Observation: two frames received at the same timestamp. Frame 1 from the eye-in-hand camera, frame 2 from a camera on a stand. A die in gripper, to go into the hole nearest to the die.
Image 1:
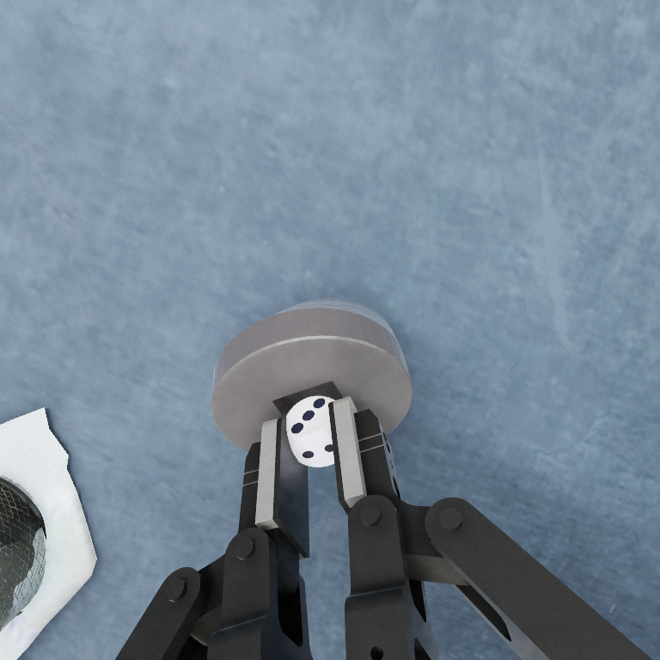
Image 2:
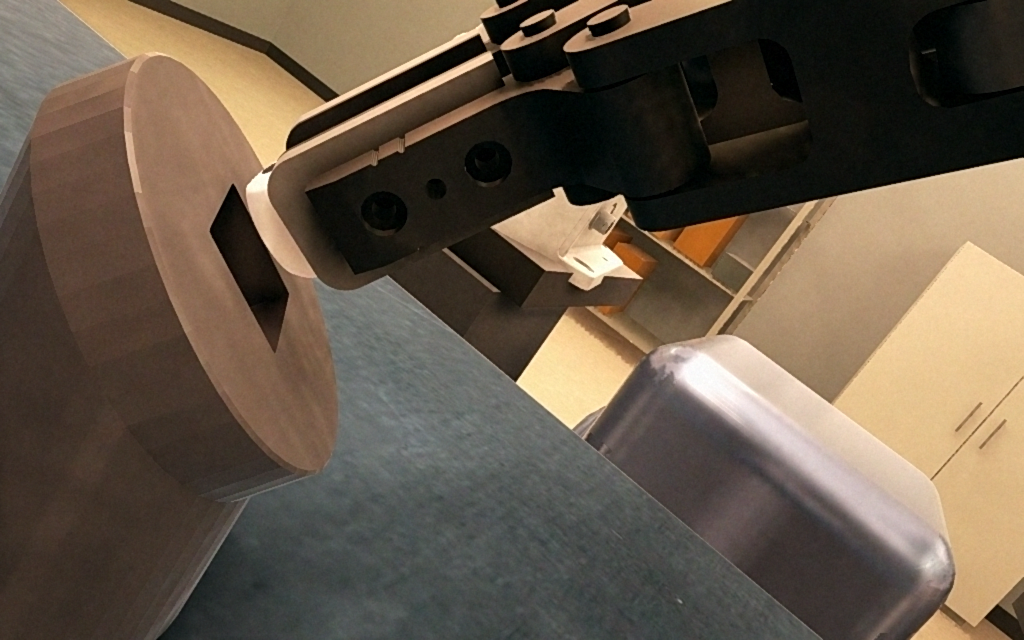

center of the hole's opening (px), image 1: [314, 408]
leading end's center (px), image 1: [317, 412]
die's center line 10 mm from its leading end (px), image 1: [318, 435]
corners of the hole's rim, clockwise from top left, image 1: [271, 400], [332, 380], [354, 416], [297, 434]
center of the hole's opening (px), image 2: [253, 265]
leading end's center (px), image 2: [273, 229]
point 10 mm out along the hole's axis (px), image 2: [310, 245]
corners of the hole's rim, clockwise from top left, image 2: [233, 181], [289, 293], [275, 355], [208, 230]
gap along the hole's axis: 5 mm
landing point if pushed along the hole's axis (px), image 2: [244, 239]
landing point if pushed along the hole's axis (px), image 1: [316, 400]
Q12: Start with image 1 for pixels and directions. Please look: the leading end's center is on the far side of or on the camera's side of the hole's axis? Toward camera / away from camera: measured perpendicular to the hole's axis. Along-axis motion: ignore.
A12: camera's side
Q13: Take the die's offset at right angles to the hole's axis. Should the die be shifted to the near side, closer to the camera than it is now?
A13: No
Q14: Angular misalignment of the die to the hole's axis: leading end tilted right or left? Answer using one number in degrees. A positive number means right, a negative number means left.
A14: 3
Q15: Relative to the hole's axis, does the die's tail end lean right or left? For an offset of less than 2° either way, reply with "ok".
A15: left
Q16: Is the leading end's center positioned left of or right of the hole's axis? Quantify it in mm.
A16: 1 mm right
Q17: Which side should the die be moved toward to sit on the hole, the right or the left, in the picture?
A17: left
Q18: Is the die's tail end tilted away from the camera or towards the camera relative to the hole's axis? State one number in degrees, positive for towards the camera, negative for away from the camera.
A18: 6
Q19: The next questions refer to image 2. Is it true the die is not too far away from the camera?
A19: No
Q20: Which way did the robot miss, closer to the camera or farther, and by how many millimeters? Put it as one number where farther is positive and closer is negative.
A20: +1 mm
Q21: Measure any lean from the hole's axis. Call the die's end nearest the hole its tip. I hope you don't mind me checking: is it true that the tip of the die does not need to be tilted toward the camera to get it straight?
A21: No
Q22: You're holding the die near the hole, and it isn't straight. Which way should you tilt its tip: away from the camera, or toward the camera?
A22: toward
